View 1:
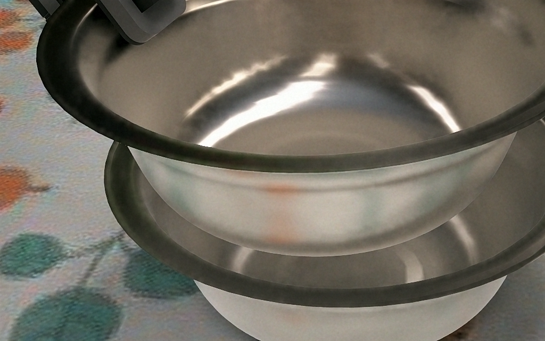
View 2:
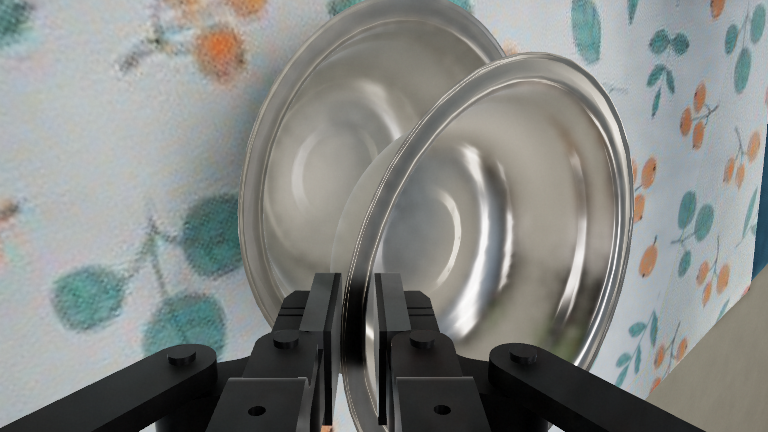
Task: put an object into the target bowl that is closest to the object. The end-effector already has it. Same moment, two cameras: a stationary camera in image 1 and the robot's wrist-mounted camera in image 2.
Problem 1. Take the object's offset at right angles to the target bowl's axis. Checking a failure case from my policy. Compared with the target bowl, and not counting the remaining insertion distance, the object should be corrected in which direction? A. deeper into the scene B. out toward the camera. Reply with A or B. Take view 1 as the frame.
A

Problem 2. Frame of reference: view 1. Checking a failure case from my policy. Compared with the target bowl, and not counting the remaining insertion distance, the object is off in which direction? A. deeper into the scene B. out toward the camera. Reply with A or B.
B

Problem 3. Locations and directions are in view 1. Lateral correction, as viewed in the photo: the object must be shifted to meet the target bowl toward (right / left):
Right

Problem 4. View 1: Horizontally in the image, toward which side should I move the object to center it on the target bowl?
The right.
